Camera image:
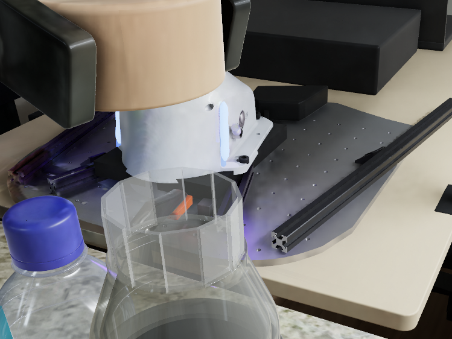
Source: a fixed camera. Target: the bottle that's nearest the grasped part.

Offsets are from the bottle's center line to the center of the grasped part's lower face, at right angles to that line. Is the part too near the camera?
No
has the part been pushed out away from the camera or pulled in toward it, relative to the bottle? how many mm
pushed out away from the camera, 2 mm
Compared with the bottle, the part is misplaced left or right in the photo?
Left
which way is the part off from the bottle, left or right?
left
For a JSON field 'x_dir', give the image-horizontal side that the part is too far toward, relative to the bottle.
left
